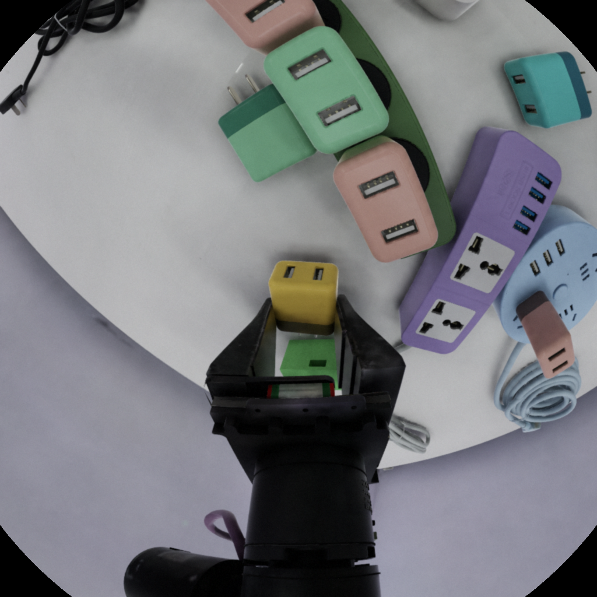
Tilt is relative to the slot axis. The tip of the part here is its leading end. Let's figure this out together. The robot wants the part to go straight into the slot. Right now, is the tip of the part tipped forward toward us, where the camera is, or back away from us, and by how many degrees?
Back away from us, 9 degrees.
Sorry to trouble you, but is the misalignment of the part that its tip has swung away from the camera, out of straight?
Yes
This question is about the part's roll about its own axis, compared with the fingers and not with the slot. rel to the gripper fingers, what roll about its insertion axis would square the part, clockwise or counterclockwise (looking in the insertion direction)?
counterclockwise
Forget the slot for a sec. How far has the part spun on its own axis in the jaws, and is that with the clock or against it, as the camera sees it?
11 degrees with the clock
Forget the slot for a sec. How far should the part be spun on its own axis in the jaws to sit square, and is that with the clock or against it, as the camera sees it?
11 degrees against the clock
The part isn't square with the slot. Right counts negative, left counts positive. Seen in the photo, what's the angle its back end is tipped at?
-9°
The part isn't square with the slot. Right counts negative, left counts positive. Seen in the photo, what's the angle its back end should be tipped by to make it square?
9°
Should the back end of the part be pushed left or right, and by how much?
Left, 9°
